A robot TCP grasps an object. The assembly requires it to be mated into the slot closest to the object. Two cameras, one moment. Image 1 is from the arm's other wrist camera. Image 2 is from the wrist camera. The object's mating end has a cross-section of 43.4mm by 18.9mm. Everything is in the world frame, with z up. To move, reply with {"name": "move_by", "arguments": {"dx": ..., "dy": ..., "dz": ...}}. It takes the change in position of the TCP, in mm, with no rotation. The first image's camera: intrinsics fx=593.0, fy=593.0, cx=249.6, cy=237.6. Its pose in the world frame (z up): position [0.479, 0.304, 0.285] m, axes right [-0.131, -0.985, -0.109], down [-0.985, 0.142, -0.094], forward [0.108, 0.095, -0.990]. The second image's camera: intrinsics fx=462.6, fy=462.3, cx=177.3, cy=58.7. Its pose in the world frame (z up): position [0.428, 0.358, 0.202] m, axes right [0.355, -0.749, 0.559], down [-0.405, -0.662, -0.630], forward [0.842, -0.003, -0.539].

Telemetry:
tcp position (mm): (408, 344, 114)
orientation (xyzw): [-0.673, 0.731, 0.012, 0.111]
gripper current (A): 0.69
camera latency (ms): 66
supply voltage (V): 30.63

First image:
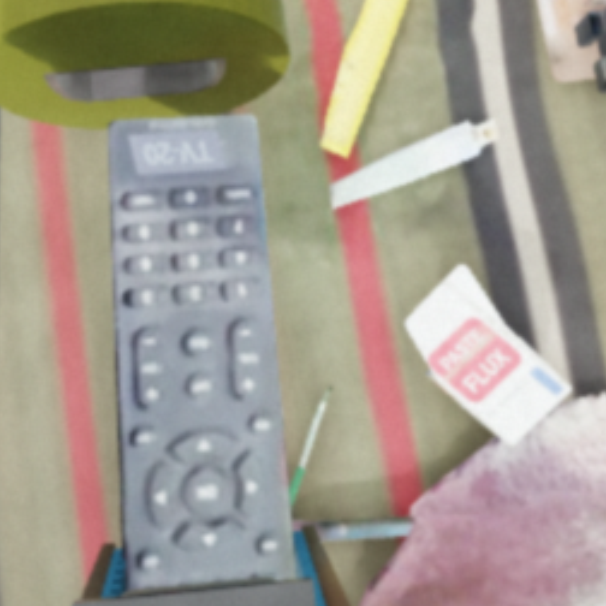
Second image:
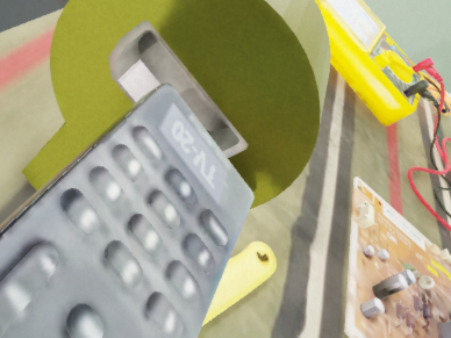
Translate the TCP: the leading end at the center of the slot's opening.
{"name": "move_by", "arguments": {"dx": 18, "dy": 13, "dz": -4}}
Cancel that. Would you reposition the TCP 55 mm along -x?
{"name": "move_by", "arguments": {"dx": -55, "dy": 0, "dz": 0}}
